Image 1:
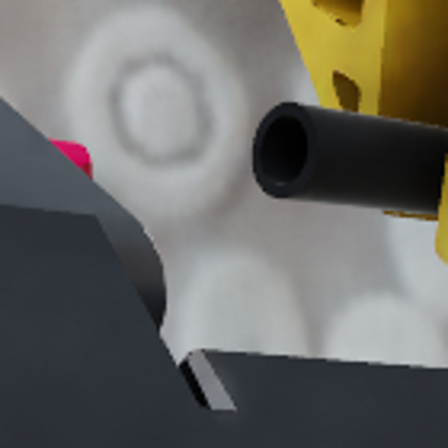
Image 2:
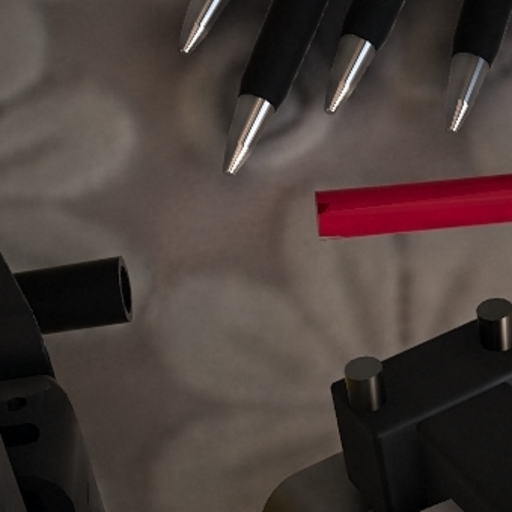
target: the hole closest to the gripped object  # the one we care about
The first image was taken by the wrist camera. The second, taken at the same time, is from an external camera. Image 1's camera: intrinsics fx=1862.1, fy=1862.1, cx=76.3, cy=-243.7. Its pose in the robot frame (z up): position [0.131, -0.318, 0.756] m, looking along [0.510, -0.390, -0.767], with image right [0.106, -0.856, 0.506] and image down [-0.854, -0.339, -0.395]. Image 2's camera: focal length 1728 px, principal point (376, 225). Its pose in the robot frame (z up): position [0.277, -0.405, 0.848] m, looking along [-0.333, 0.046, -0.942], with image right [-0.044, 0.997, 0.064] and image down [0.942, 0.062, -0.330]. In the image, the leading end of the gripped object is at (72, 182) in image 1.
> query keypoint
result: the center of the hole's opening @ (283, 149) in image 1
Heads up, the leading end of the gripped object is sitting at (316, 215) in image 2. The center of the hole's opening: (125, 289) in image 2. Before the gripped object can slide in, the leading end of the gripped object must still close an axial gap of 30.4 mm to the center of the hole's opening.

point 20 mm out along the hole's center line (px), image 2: (255, 269)
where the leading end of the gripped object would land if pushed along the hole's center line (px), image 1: (299, 207)
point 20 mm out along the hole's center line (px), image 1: (140, 130)
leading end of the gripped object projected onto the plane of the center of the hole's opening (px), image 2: (119, 245)
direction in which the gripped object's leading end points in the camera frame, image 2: [-0.99, 0.09, -0.08]
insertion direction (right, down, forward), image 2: [-0.99, 0.15, 0.00]
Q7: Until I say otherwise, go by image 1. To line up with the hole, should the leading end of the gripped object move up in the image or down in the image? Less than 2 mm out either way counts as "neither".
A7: up
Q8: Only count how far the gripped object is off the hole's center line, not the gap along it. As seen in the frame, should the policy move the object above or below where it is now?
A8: Above
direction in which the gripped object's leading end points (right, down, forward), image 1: [0.85, 0.21, 0.48]
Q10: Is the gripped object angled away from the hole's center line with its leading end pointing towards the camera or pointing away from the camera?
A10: towards
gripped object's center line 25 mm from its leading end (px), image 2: (479, 201)
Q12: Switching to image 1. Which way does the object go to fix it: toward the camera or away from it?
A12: Away from the camera, 3.3 mm.
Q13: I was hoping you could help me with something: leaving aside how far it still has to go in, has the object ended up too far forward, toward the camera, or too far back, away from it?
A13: forward
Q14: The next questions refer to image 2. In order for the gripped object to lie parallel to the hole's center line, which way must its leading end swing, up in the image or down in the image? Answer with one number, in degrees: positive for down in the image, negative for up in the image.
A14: 4
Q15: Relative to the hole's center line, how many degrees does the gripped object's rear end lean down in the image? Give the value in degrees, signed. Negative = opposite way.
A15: 4
